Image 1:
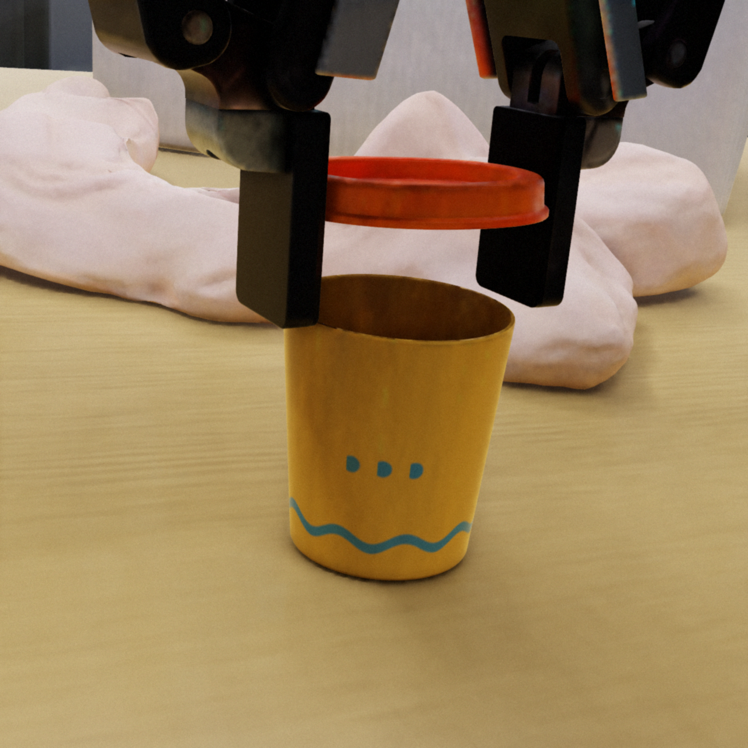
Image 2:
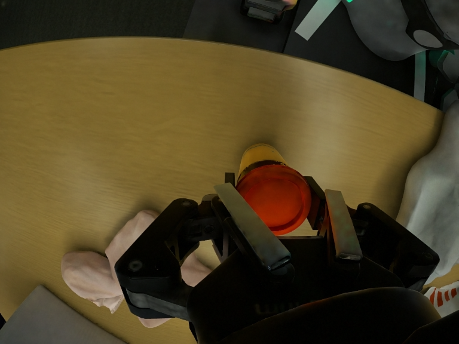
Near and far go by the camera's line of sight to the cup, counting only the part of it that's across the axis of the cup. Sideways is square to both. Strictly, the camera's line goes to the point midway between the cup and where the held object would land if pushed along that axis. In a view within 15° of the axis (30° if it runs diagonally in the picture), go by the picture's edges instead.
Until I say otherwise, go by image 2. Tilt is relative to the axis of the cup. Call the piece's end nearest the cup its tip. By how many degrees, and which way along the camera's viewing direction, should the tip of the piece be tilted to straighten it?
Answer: 5° away from the camera
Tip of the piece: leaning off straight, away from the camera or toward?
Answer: Toward
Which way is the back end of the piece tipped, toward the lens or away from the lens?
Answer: Away from the lens
